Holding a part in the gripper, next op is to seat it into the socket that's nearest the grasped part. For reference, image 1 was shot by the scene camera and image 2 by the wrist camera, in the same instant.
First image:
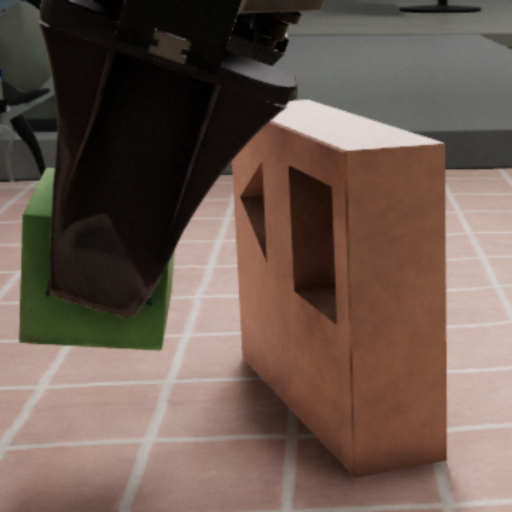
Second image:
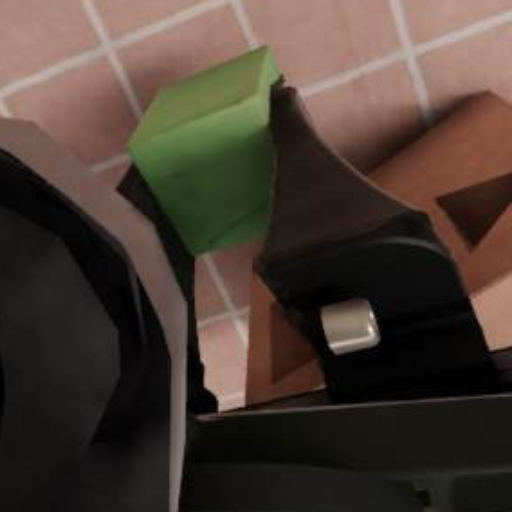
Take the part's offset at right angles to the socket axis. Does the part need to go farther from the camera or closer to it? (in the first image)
Closer to the camera, by 8 mm.

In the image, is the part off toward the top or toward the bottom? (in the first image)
Bottom

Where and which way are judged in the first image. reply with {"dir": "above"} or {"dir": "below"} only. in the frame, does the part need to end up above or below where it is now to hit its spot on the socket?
{"dir": "above"}

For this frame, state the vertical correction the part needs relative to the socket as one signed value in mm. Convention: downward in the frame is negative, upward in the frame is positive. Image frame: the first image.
+1 mm

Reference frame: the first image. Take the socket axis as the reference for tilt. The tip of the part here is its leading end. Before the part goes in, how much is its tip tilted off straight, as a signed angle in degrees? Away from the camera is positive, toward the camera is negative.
-13°

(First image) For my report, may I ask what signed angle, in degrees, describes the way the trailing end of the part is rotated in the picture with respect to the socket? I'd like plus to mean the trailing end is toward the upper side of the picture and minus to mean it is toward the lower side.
+12°

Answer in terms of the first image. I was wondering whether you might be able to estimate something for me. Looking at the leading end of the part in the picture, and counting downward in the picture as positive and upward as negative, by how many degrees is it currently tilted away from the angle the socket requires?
+12°
